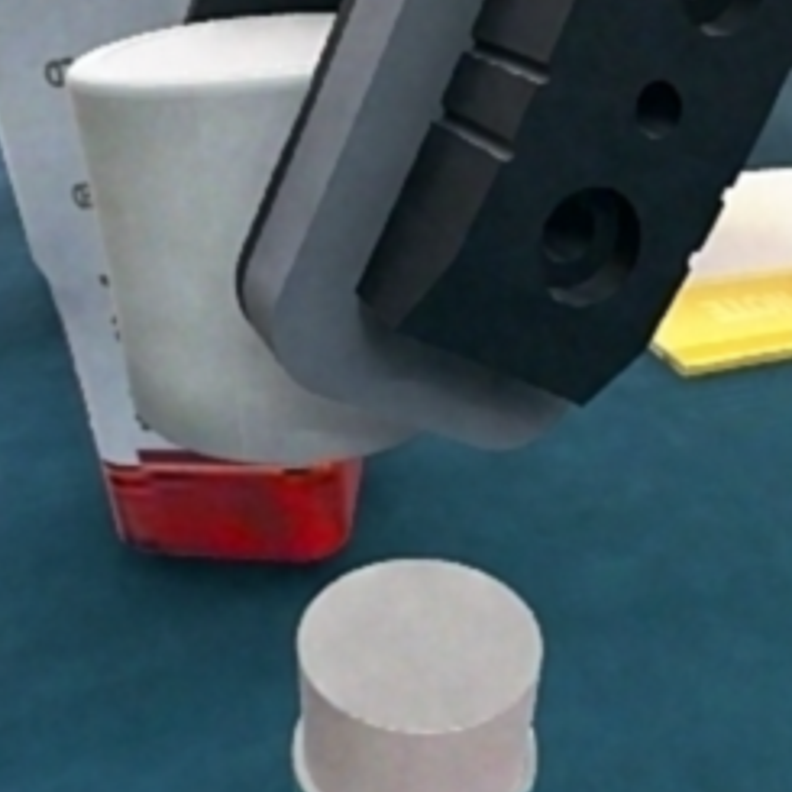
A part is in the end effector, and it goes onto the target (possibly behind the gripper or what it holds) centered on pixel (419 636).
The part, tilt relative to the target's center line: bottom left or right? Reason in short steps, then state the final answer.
Bottom at (292, 377)
20 mm back along its center line: (264, 124)
If it were straight, that would be at (252, 125)
The difference has a component of 12.2 px right
At about 14.69 px/mm, that's 12.2 / 14.69 = 0.8 mm
Its upper end leans asin(0.8 / 20) = 2° that way, so its bottom points left
Final answer: Left
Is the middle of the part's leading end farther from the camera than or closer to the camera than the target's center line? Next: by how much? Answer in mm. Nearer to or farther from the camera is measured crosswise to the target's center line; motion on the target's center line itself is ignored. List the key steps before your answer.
Bottom at (292, 377), target at (419, 636)
Gap along the axis ≈ 23.5 mm
Pushed straight on, it lands at (316, 606)
Its miss has a component of 31.8 px farther from the camera
Scale that way ≈ 7.65 px/mm
Offset = 31.8 / 7.65 = 4.2 mm
Final answer: Farther, 4.2 mm
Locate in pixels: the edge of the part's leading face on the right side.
(454, 375)
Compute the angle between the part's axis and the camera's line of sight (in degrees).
62 deg
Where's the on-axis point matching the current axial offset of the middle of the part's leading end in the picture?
(417, 398)
